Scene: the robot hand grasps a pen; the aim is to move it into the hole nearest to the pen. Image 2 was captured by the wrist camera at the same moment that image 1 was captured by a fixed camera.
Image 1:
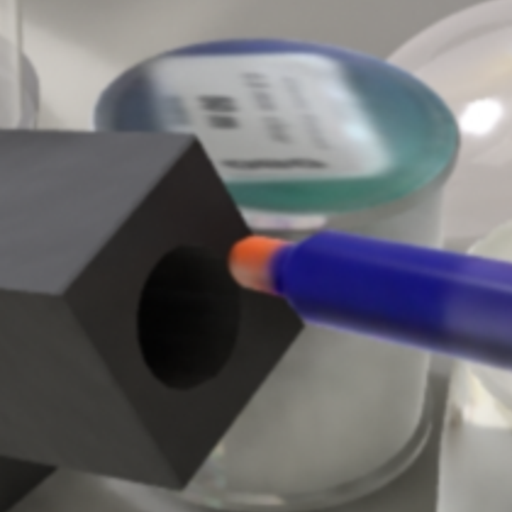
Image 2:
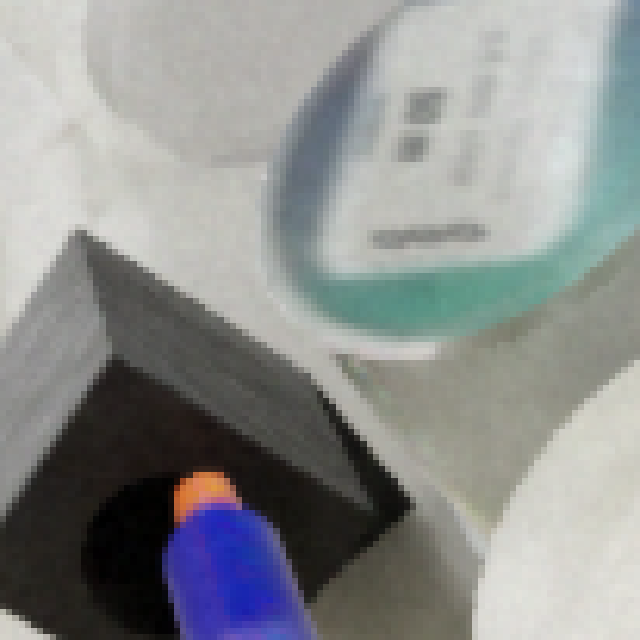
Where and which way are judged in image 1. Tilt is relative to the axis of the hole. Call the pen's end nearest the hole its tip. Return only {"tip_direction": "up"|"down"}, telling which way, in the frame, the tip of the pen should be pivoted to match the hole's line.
{"tip_direction": "down"}
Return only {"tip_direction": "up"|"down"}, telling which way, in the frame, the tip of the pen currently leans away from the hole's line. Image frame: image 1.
{"tip_direction": "up"}
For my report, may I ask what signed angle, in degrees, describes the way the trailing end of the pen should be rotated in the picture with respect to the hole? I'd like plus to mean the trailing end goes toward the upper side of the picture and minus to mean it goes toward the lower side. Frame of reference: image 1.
+5°
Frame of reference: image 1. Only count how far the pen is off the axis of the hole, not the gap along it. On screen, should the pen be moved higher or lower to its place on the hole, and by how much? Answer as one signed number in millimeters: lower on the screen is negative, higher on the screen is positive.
-6.6 mm
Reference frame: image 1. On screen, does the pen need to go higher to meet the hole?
No
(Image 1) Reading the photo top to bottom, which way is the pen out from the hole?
Toward the top
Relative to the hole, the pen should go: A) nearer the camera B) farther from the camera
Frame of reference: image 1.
A
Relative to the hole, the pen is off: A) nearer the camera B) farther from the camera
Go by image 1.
B
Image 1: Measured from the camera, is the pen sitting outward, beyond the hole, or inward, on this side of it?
Outward
